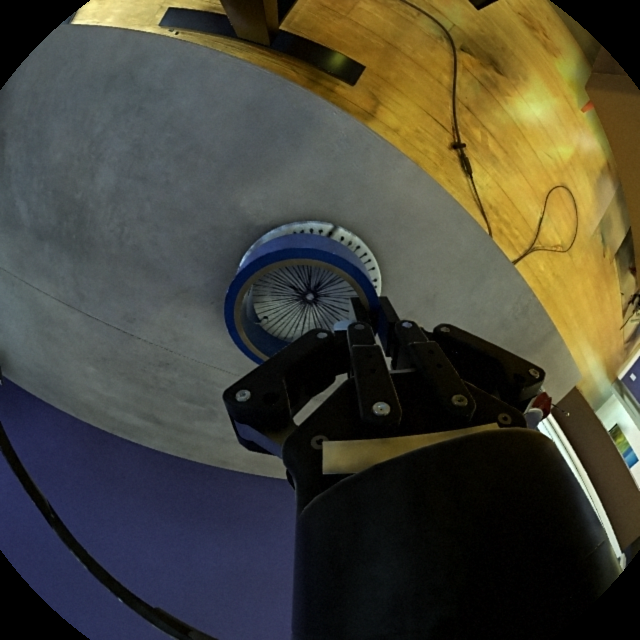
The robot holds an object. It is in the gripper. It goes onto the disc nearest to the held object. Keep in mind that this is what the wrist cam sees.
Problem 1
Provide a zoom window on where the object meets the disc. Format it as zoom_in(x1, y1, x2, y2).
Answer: zoom_in(100, 80, 430, 410)
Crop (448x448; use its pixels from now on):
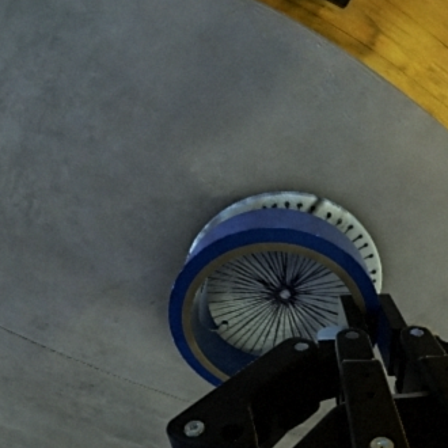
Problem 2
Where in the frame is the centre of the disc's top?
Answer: [284, 293]
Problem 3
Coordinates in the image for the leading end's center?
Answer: [275, 300]
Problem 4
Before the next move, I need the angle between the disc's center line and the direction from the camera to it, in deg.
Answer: 31.9°
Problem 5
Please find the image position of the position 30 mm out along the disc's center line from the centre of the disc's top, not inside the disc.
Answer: [290, 329]
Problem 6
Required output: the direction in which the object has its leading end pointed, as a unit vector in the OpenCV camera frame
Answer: [-0.02, -0.58, 0.81]
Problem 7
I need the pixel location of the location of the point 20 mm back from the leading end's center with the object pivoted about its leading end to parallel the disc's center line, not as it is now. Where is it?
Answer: [278, 324]
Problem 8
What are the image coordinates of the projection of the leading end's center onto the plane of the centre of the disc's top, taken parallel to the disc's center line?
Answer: [274, 293]
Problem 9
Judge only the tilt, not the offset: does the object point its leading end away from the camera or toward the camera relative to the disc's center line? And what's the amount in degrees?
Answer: Away, 1.5°
